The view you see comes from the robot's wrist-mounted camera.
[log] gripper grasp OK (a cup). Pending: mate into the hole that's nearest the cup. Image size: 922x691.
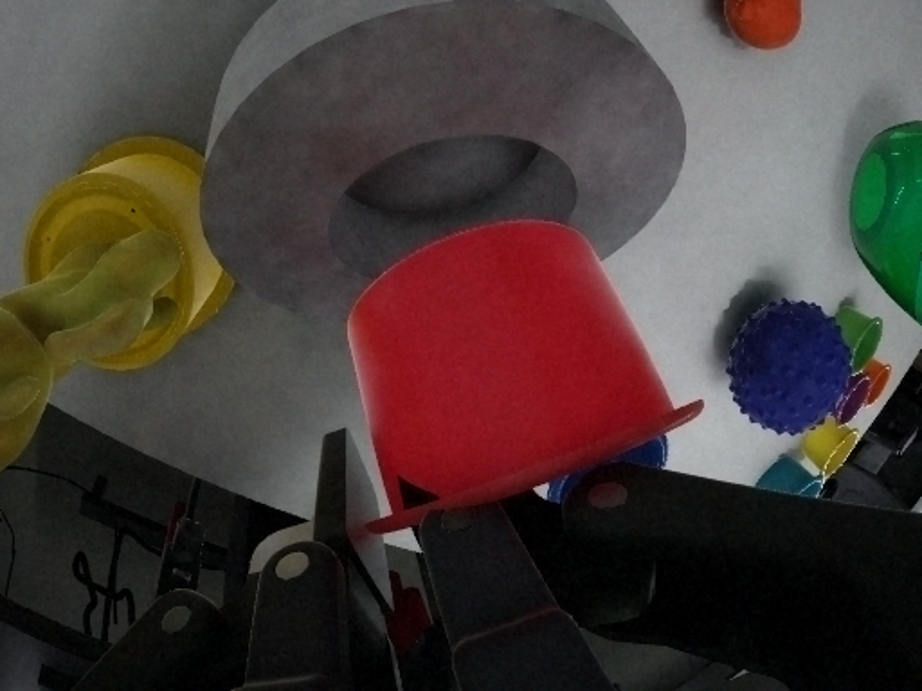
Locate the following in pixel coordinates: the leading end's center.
(470, 292)
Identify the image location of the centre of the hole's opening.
(455, 225)
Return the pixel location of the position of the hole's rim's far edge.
(468, 279)
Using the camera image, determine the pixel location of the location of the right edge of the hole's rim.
(576, 200)
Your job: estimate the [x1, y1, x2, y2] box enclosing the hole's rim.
[329, 134, 576, 285]
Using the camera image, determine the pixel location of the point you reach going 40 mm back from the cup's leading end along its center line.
(534, 465)
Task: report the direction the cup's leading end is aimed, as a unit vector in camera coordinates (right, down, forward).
[-0.31, -0.89, 0.32]
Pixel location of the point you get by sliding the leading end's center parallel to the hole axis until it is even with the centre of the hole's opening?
(455, 226)
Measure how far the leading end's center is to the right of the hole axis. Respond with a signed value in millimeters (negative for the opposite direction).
-0.3
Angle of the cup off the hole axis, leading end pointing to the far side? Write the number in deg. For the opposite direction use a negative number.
0
